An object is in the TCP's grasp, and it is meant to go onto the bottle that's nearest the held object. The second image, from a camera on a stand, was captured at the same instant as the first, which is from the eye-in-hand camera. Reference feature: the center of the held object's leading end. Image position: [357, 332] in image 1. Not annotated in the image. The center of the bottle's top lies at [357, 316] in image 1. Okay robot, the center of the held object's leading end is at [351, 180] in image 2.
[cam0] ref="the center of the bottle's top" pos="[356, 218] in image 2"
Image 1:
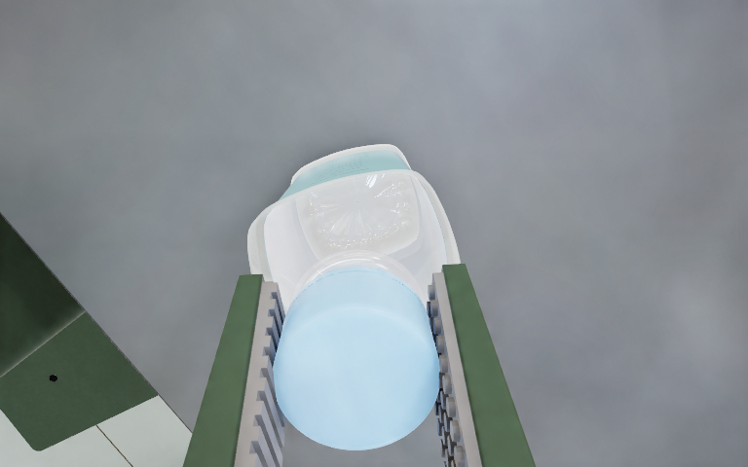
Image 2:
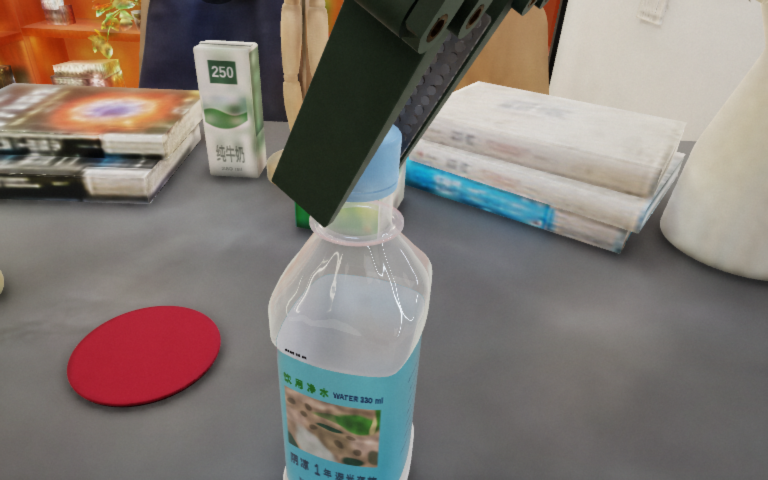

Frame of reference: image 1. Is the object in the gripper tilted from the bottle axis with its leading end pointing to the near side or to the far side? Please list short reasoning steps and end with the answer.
Leading end at [357, 332]
10 mm back along its center line: [357, 357]
If it were straight, that would be at [357, 355]
The difference has a component of 2.2 px to the far side
At about 4.59 px/mm, that's 2.2 / 4.59 = 0.5 mm
Its rear end leans asin(0.5 / 10) = 3° that way, so its leading end points to the near side
Answer: near side
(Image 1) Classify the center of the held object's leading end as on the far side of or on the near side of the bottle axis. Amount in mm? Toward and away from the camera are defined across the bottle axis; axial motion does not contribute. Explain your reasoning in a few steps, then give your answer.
Image 1: leading end at [357, 332], bottle at [357, 316]
Image 2: leading end at [351, 180], bottle at [356, 218]
Let g be the gap along the axis, d the offset away from image 1's camera, and s the offset to the right in image 1
s ≈ -0.1 mm
In image 1 it looks 3.6 mm out along the axis: 0.41 g + 0.91 d = 3.6
In image 2 it looks 12.7 mm out along the axis: 0.88 g - 0.27 d + 0.4 s = 12.7
Solving: g = 13.8 mm, d = -2.3 mm
Answer: near side, 2.3 mm
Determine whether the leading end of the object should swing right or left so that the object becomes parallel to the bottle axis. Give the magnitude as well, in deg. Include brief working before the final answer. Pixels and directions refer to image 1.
Leading end at [357, 332]
10 mm back along its center line: [357, 357]
If it were straight, that would be at [357, 355]
The difference has a component of 0.1 px right
At about 5.08 px/mm, that's 0.1 / 5.08 = 0.0 mm
Its rear end leans asin(0.0 / 10) = 0° that way
Answer: 0°
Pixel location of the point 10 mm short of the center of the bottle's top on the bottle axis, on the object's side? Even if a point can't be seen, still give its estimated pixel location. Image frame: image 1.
[357, 334]
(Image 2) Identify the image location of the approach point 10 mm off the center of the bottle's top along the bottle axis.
[357, 192]
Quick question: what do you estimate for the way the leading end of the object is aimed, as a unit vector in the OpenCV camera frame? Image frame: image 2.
[-0.09, 0.84, 0.54]
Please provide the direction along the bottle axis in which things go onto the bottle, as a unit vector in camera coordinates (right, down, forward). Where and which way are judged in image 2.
[-0.05, 0.85, 0.52]
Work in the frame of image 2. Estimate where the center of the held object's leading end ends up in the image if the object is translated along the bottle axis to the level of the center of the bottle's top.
[351, 216]
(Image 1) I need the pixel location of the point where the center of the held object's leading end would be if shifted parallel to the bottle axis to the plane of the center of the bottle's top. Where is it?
[357, 307]
